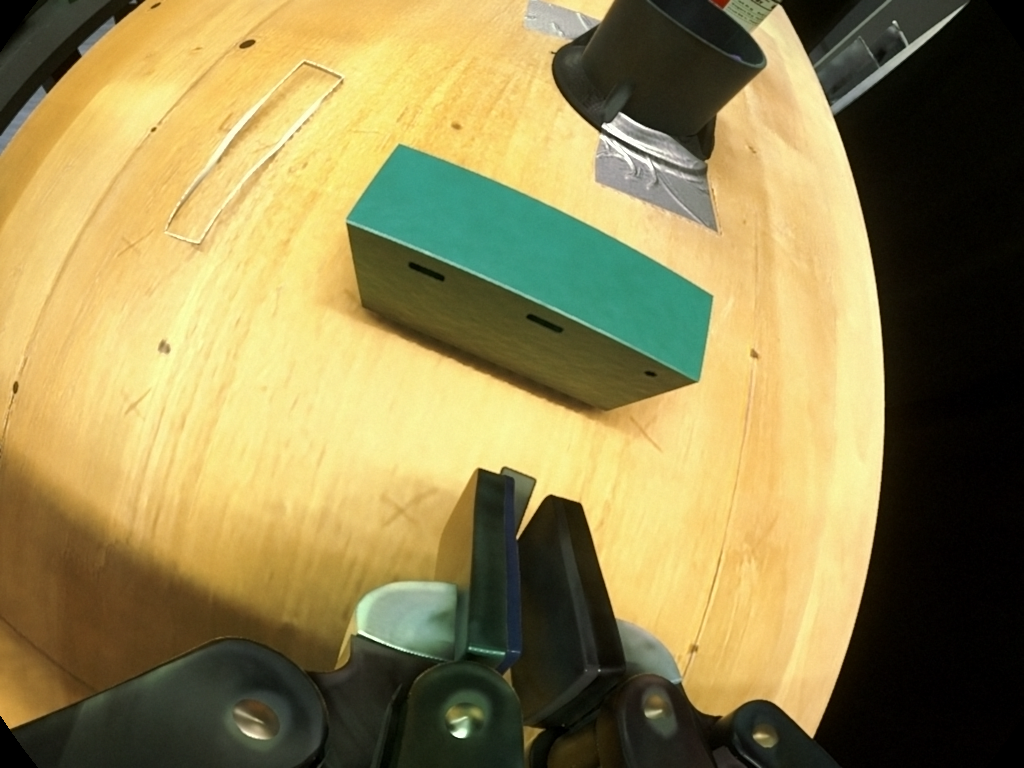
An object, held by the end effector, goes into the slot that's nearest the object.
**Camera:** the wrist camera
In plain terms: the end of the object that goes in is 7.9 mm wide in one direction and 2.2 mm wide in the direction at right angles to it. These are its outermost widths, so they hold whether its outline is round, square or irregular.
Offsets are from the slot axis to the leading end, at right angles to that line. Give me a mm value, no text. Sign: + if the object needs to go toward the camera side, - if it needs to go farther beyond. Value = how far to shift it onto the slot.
-2

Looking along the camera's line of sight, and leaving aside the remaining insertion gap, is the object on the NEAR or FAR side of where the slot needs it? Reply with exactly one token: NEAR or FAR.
NEAR

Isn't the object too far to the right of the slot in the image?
Yes

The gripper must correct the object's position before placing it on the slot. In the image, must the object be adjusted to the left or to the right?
To the left

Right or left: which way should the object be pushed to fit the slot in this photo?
It should be pushed to the left.
